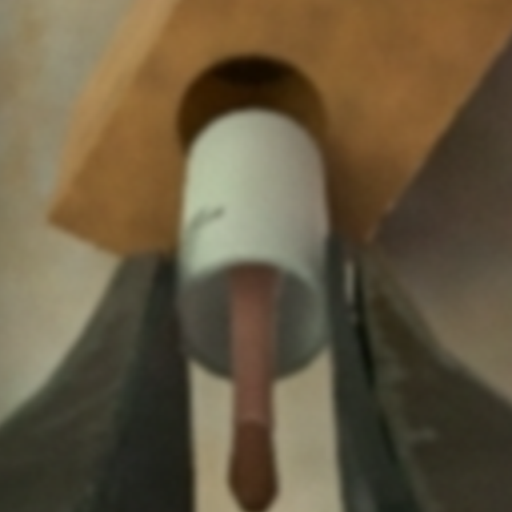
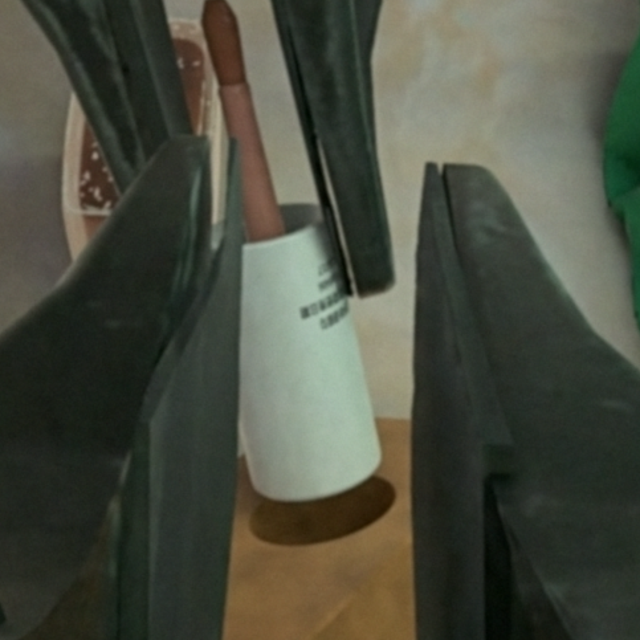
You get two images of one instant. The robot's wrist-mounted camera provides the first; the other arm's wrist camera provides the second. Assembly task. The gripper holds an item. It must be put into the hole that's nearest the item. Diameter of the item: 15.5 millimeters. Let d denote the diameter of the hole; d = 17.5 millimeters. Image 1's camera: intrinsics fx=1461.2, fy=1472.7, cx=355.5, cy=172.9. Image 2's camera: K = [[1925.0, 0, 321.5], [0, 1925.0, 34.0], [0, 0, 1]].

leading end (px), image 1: [255, 168]
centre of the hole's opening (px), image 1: [252, 124]
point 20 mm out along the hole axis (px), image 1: [253, 208]
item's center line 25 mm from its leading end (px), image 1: [254, 286]
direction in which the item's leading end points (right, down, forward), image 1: [-0.06, -0.47, 0.88]
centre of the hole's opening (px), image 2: [322, 508]
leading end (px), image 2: [317, 473]
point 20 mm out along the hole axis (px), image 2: [285, 348]
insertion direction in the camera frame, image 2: [0.21, 0.96, 0.20]
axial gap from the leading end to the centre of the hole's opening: 2.2 mm
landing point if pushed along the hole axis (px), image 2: [321, 491]
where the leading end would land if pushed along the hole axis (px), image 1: [255, 159]
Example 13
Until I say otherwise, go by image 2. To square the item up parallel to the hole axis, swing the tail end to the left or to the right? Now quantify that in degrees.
0.7° left
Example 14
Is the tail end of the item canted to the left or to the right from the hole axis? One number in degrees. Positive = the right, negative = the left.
0.7
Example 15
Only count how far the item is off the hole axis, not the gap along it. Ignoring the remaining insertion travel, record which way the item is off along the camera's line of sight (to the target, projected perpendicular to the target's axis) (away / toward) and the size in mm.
Away, 4.6 mm
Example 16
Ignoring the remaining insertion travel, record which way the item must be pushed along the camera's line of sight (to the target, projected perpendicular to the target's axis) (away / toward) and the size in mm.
Toward, 4.6 mm
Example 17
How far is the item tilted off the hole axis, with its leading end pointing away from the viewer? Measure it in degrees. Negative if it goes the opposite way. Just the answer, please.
-0.5
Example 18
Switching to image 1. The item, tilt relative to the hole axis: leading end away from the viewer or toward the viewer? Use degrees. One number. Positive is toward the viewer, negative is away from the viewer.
0.6
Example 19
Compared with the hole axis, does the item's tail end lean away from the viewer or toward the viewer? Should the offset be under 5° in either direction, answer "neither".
neither
